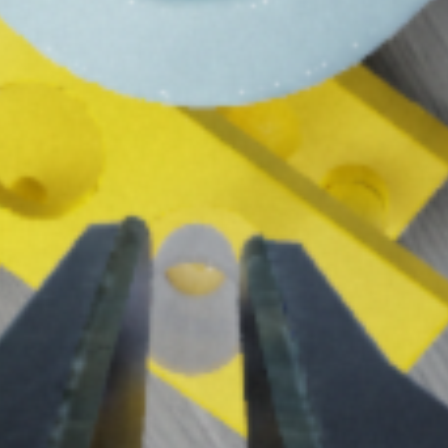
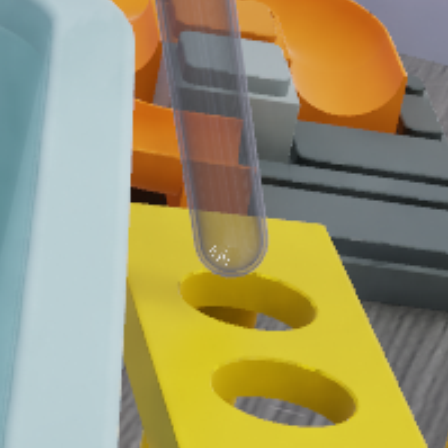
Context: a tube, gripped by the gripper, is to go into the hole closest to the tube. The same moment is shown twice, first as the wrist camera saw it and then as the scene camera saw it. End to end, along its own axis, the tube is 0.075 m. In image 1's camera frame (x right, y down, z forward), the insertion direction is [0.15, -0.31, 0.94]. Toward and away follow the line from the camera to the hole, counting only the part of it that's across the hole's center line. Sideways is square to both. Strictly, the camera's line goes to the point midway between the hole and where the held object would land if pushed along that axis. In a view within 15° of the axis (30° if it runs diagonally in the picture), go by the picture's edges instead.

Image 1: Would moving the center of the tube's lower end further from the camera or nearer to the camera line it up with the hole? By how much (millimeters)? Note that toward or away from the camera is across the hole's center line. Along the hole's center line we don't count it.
further, 4 mm

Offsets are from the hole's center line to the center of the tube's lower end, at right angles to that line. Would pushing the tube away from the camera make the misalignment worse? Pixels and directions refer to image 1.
No

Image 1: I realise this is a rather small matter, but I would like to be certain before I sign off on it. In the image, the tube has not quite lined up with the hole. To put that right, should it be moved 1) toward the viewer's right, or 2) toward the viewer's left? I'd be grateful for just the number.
1

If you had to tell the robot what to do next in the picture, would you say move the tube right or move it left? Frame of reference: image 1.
I'd say move it right.

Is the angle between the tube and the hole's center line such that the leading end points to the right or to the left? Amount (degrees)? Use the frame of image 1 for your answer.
left, 2 degrees

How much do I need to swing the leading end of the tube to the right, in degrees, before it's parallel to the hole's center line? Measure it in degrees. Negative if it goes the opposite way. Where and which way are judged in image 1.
2

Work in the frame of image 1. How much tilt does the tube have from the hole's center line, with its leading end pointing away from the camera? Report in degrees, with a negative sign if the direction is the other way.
19

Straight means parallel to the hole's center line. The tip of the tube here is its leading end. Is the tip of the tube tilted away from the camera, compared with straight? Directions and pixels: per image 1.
Yes

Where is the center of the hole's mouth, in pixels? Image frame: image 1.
[203, 273]

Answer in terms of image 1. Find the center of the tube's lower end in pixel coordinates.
[196, 259]

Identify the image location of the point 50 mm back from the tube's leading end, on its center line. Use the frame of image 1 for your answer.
[193, 291]

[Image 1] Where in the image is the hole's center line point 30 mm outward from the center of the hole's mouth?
[168, 355]

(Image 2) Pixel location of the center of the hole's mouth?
[247, 298]

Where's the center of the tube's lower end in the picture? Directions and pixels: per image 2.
[236, 272]

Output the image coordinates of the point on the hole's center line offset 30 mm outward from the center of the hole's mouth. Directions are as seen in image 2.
[285, 122]

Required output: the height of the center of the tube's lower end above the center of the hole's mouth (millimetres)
5 mm

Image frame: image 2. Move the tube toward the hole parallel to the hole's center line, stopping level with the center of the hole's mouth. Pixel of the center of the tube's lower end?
[229, 303]

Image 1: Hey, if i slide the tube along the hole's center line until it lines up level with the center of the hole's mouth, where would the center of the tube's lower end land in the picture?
[202, 247]

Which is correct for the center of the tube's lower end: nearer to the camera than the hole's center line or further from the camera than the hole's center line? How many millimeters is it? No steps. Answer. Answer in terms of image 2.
nearer, 3 mm
